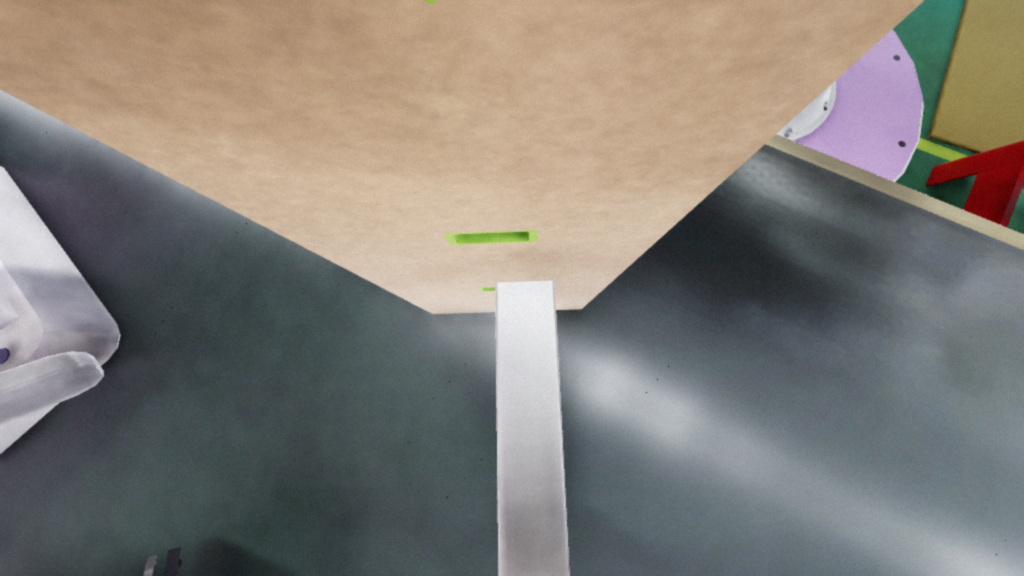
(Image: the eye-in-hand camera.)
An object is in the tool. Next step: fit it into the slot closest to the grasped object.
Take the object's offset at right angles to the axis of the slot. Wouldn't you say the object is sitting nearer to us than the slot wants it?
No
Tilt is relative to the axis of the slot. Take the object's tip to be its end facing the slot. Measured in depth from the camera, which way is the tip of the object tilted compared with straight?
Toward the camera
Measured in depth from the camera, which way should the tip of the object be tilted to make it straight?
Away from the camera
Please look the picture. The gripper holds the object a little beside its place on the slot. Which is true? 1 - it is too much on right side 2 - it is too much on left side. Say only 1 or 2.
1
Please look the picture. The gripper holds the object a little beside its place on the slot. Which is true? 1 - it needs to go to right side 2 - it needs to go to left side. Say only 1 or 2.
2
